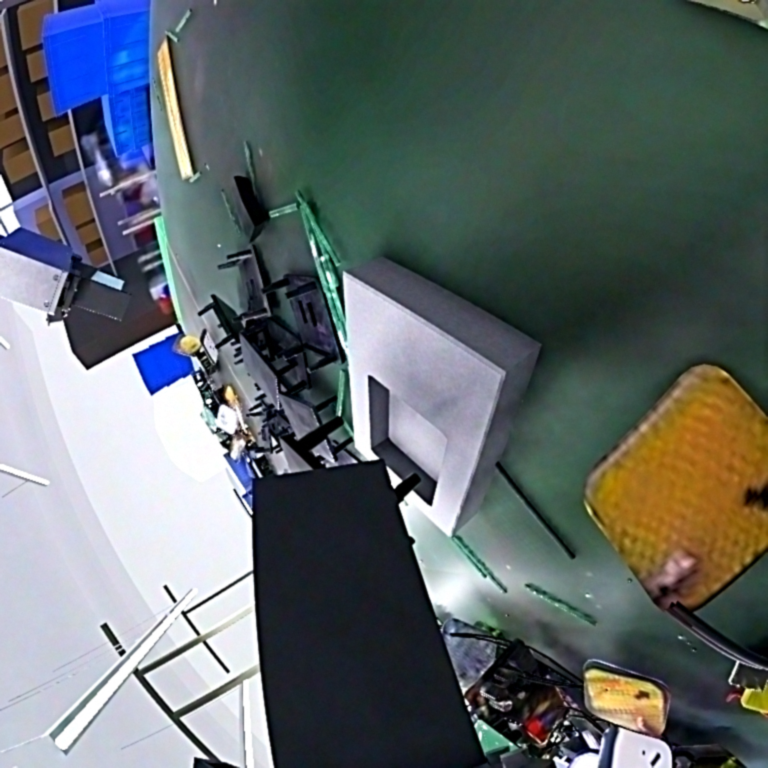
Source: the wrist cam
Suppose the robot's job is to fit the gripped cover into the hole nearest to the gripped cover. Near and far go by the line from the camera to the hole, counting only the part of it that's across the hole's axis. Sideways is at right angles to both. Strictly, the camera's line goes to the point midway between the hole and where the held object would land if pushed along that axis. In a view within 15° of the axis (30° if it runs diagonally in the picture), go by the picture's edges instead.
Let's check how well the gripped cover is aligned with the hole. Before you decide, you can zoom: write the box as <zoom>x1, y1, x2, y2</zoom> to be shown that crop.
<zoom>260, 260, 590, 590</zoom>
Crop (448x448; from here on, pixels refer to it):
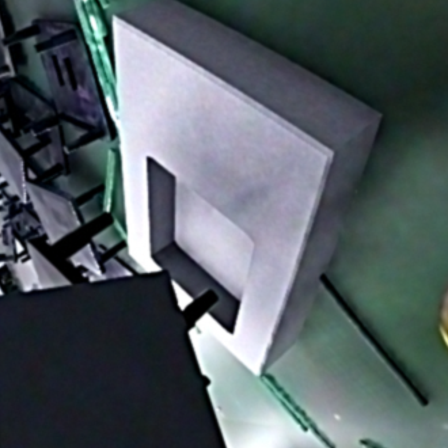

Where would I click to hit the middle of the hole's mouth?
(192, 251)

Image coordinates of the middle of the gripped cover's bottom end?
(161, 304)

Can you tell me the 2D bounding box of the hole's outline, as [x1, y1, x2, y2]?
[146, 152, 254, 338]

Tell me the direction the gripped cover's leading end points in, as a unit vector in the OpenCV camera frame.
[0.70, -0.49, 0.51]

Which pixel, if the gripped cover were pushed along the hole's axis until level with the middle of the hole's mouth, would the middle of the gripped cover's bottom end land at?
(234, 250)

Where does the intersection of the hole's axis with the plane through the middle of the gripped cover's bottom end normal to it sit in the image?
(126, 298)

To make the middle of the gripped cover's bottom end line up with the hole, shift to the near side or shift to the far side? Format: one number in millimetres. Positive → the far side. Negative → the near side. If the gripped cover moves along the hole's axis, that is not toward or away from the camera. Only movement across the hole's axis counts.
19.2

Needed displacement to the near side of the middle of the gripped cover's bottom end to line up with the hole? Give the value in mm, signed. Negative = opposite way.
-19.2

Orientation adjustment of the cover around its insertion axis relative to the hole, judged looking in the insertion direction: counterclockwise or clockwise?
clockwise

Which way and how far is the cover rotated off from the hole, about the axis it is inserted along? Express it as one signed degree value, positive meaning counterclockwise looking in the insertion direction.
+3.0°

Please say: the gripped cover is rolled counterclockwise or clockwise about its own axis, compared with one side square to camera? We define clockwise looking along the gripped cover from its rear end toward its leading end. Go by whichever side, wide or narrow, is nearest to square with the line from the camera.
Counterclockwise

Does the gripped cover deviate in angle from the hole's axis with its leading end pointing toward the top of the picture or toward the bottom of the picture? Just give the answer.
Up
